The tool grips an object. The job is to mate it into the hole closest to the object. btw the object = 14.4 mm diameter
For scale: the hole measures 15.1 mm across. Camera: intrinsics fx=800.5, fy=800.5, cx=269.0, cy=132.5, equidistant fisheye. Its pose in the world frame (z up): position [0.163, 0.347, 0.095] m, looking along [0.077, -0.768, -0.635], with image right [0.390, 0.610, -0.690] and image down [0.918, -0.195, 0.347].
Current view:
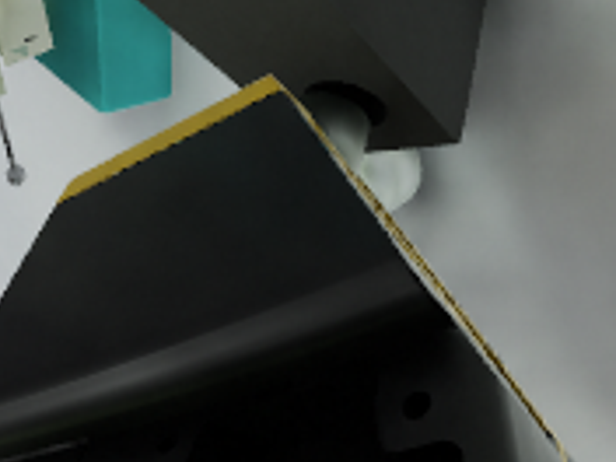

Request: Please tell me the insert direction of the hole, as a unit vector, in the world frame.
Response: [-0.64, 0.00, -0.76]
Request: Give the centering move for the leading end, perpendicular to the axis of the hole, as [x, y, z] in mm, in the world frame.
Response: [0.2, 2.8, -0.2]
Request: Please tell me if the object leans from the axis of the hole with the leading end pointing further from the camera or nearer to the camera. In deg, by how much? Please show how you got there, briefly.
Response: Leading end at [330, 118]
10 mm back along its center line: [316, 163]
If it were straight, that would be at [315, 168]
The difference has a component of 4.4 px nearer to the camera
At about 2.48 px/mm, that's 4.4 / 2.48 = 1.8 mm
Its tail end leans asin(1.8 / 10) = 10° that way, so its leading end points further from the camera
Answer: Further, 10°
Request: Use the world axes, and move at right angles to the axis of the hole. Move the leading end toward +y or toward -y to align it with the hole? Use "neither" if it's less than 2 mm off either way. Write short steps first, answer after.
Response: Move to the right ≈ 1.9 mm, along [0.62, 0.59, -0.52]
Move further from the camera ≈ -2.2 mm, along [0.45, -0.81, -0.38]
y: 1.9 × 0.59 + -2.2 × -0.81 = 2.9 mm
Answer: +y
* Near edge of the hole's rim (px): [351, 83]
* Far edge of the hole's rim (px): [339, 125]
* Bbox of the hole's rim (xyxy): [303, 81, 387, 128]
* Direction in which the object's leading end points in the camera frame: [0.27, -0.76, 0.59]
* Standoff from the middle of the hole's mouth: 2.0 mm
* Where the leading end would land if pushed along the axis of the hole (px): [333, 108]
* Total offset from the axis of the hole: 2.9 mm
